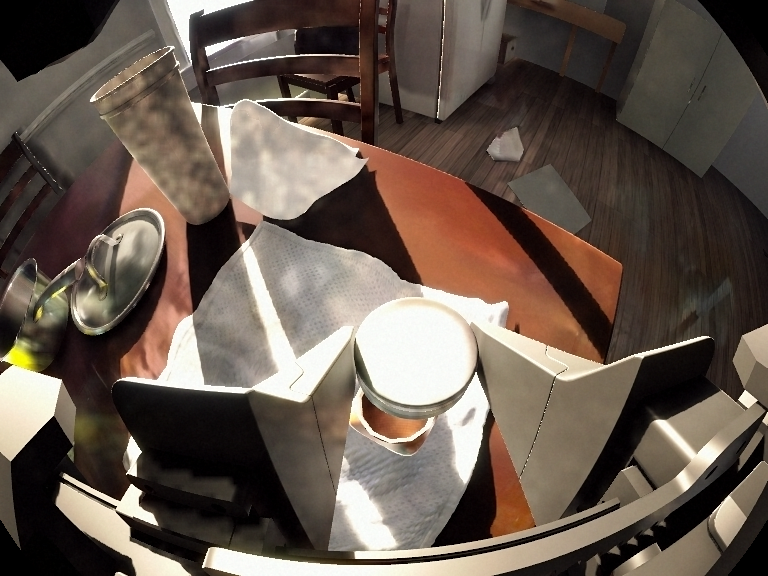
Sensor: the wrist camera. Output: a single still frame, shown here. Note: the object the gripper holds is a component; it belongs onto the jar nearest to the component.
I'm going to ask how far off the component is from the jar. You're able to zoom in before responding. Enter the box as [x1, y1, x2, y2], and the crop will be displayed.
[330, 280, 530, 480]
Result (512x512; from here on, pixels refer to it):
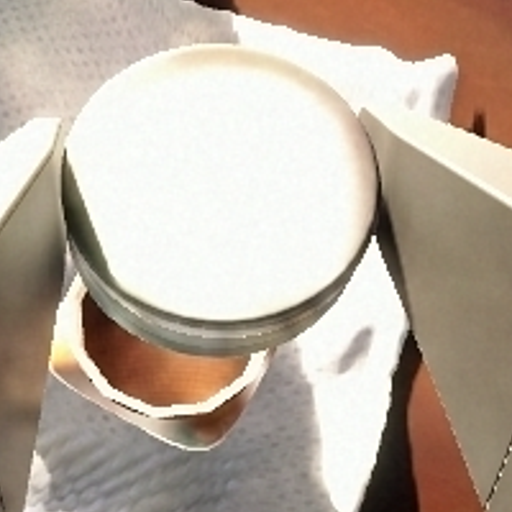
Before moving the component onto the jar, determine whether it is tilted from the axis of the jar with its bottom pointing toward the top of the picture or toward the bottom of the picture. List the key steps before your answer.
Bottom at [216, 213]
10 mm back along its center line: [221, 181]
If it were straight, that would be at [220, 195]
The difference has a component of 14.6 px toward the top of the picture
At about 7.43 px/mm, that's 14.6 / 7.43 = 2.0 mm
Its rear end leans asin(2.0 / 10) = 12° that way, so its bottom points toward the bottom of the picture
Answer: down
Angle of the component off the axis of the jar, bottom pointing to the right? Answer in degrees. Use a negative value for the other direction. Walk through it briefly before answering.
Bottom at [216, 213]
10 mm back along its center line: [221, 181]
If it were straight, that would be at [220, 195]
The difference has a component of 2.2 px to the right
At about 7.74 px/mm, that's 2.2 / 7.74 = 0.3 mm
Its rear end leans asin(0.3 / 10) = 2° that way, so its bottom points to the left
Answer: -2
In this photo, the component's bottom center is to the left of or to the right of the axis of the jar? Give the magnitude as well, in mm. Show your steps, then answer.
Bottom at [216, 213], jar at [171, 313]
Gap along the axis ≈ 26.9 mm
Pushed straight on, it lands at [207, 250]
Its miss has a component of 37.1 px to the right
Scale that way ≈ 5.86 px/mm
Offset = 37.1 / 5.86 = 6.3 mm
Answer: 6.3 mm right
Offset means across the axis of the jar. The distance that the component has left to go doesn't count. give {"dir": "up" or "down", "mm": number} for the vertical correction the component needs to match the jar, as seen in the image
{"dir": "down", "mm": 10.9}
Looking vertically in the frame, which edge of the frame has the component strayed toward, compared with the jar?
The top edge
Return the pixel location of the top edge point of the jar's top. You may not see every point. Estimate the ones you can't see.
[170, 211]
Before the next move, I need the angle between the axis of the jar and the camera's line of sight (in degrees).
6
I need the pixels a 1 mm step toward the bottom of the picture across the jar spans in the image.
5.8
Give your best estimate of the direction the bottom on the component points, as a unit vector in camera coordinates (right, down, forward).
[0.01, 0.63, 0.78]
